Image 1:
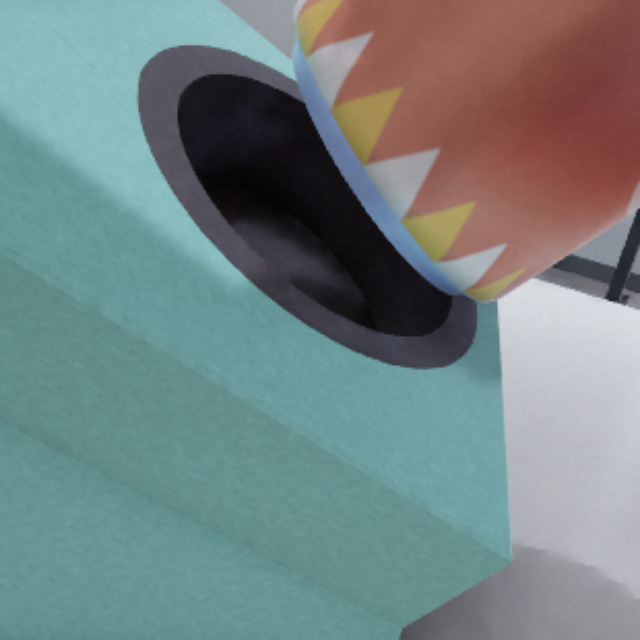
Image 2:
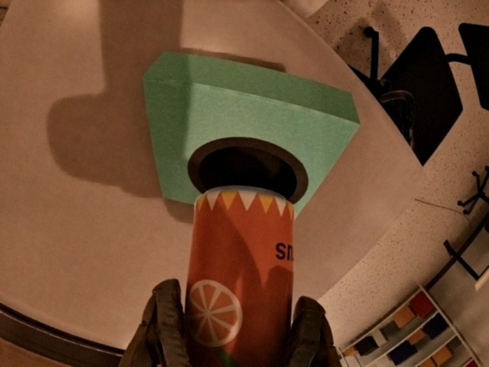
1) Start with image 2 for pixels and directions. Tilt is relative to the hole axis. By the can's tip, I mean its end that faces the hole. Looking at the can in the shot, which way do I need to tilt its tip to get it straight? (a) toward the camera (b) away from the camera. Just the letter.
b
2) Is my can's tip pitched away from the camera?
No.
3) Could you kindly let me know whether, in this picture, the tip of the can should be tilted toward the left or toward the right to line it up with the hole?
The tip should be tilted toward the right.
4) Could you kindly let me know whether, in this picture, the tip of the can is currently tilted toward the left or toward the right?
The tip is tilted toward the left.
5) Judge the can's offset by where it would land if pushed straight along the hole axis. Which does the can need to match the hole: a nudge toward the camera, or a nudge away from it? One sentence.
It needs a nudge toward the camera.
